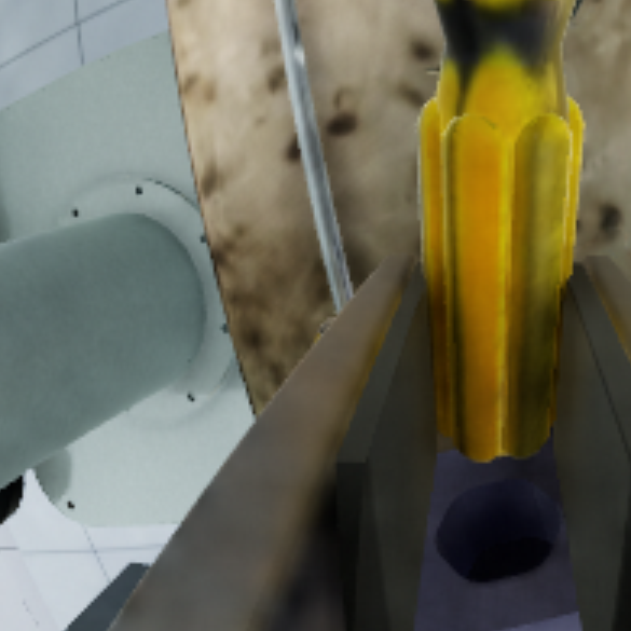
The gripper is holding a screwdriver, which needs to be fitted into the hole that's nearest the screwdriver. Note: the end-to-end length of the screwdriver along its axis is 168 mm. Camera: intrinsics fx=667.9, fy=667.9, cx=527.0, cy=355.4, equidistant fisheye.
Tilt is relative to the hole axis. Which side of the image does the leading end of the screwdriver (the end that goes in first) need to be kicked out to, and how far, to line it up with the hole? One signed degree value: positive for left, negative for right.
-13°

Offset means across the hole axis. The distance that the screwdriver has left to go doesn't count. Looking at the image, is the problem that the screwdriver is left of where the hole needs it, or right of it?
It's right of it.

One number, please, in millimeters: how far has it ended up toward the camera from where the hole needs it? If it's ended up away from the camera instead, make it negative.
-9.4 mm

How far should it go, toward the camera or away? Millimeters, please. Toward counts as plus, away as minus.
+9.4 mm

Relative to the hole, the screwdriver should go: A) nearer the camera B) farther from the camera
A
